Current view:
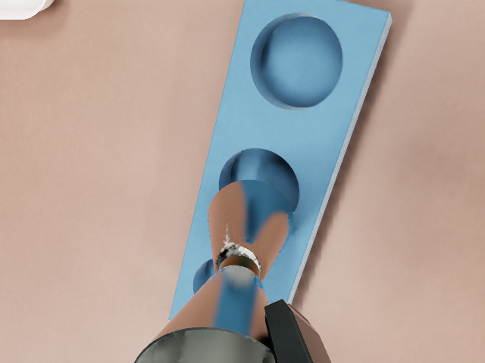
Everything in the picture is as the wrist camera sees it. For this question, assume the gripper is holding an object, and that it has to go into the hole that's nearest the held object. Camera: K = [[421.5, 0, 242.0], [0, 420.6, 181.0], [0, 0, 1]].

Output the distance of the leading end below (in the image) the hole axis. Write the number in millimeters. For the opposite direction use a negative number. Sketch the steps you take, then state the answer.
Leading end at (250, 220), hole at (257, 189)
Gap along the axis ≈ 18.9 mm
Pushed straight in, it lands at (261, 209)
Its miss has a component of 19.1 px down in the image
Scale that way ≈ 1.68 px/mm
Offset = 19.1 / 1.68 = 11.4 mm
So: 11.4

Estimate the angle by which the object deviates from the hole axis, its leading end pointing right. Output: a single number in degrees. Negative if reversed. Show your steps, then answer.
Leading end at (250, 220)
50 mm back along its center line: (239, 269)
If it were straight, that would be at (210, 259)
The difference has a component of 28.0 px right
At about 2.24 px/mm, that's 28.0 / 2.24 = 12.5 mm
Its back end leans asin(12.5 / 50) = 14° that way, so its leading end points left
So: -14

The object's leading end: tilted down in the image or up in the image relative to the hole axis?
Up
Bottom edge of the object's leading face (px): (250, 258)
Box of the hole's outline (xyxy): [218, 148, 299, 229]
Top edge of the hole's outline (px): (258, 148)
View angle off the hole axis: 24°
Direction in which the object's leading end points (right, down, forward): [0.10, -0.32, 0.94]
